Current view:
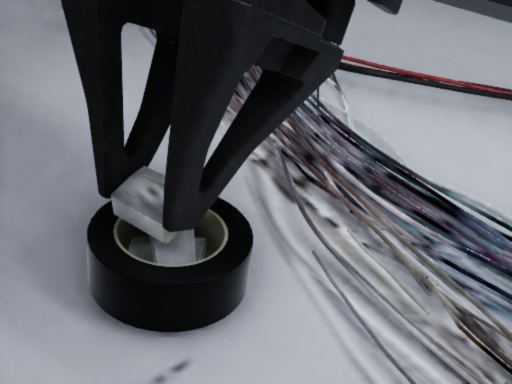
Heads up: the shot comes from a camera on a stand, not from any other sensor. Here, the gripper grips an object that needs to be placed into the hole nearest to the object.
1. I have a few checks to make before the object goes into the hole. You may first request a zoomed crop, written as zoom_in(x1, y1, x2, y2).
zoom_in(30, 70, 310, 350)
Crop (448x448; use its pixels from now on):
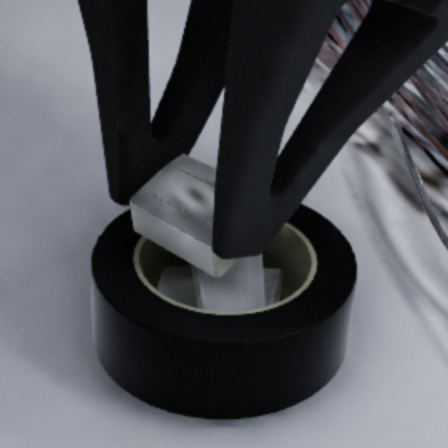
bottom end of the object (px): (200, 227)
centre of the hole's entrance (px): (226, 256)
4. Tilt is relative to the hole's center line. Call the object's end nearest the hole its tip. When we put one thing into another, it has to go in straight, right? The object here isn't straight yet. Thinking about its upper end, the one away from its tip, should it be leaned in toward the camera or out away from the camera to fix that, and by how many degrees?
Out away from the camera, 5 degrees.
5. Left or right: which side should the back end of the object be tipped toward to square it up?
Right
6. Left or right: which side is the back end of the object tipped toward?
Left
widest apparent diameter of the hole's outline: 173 px
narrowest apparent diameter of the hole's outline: 102 px
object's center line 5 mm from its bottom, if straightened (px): (200, 208)
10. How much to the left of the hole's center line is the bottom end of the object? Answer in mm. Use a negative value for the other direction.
+5.9
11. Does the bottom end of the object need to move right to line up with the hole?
yes
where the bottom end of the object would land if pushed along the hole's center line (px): (199, 242)
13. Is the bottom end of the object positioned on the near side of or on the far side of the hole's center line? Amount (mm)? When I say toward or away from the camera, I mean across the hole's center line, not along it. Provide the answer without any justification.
4.9 mm to the far side
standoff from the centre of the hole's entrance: 3.9 mm
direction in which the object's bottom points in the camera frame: [-0.01, 0.78, 0.63]
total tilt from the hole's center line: 8°
